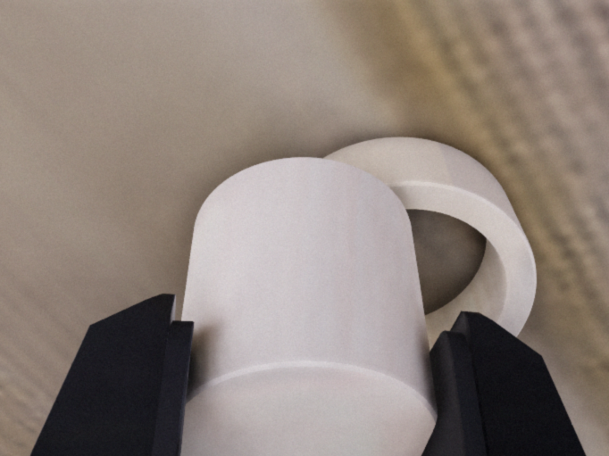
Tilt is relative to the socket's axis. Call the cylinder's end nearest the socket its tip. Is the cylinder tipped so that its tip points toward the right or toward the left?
Its tip points toward the right.

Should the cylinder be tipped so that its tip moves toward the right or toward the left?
Its tip should move toward the left.

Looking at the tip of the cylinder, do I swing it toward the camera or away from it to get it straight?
Away

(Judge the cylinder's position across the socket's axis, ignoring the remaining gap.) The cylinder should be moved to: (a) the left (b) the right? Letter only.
b

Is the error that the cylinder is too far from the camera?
No
